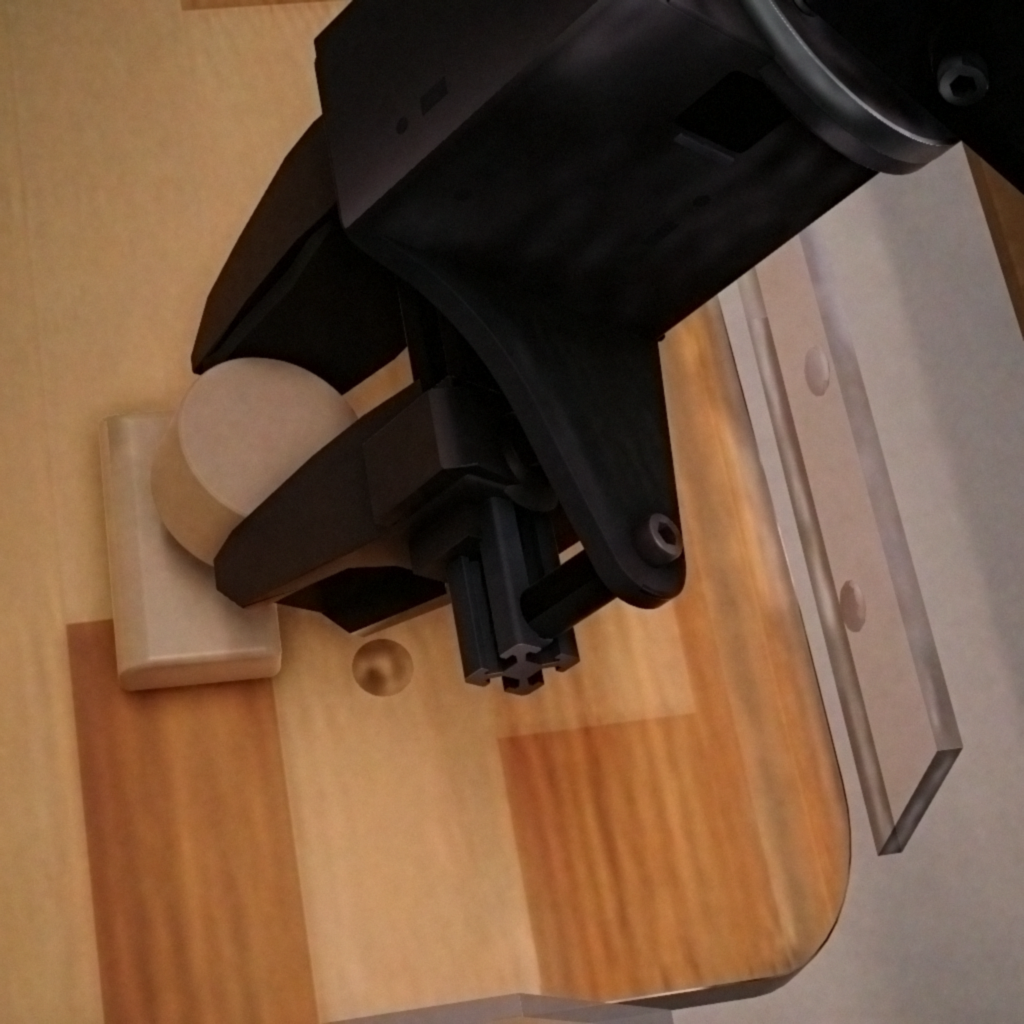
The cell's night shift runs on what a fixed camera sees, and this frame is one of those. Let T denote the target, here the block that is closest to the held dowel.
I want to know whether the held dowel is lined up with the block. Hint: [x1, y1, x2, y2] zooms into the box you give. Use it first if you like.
[0, 210, 530, 740]
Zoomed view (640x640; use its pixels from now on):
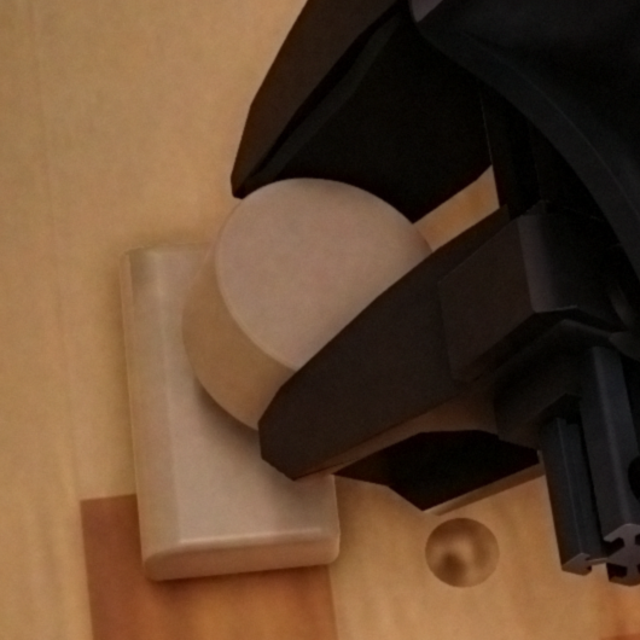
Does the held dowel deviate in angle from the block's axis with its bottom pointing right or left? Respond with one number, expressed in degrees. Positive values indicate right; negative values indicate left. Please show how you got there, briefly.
Bottom at [294, 342]
10 mm back along its center line: [321, 297]
If it were straight, that would be at [295, 304]
The difference has a component of 26.6 px right
At about 9.0 px/mm, that's 26.6 / 9.0 = 3.0 mm
Its top leans asin(3.0 / 10) = 17° that way, so its bottom points left
Final answer: -17
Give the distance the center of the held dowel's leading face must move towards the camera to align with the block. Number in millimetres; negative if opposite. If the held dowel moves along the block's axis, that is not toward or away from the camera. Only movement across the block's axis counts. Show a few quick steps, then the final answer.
Bottom at [294, 342], block at [232, 385]
Gap along the axis ≈ 10.2 mm
Pushed straight on, it lands at [294, 380]
Its miss has a component of 4.4 px away from the camera
Scale that way ≈ 7.67 px/mm
Offset = 4.4 / 7.67 = 0.6 mm
Final answer: 0.6
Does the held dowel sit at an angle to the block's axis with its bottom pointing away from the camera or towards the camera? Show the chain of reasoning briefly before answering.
Bottom at [294, 342]
10 mm back along its center line: [321, 297]
If it were straight, that would be at [295, 304]
The difference has a component of 7.9 px away from the camera
At about 8.0 px/mm, that's 7.9 / 8.0 = 1.0 mm
Its top leans asin(1.0 / 10) = 6° that way, so its bottom points towards the camera
Final answer: towards
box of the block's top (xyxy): [130, 228, 339, 553]
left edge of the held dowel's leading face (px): [179, 326]
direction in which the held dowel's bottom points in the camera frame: [-0.40, 0.50, 0.77]
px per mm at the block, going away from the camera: 7.7
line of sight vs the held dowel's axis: 36°
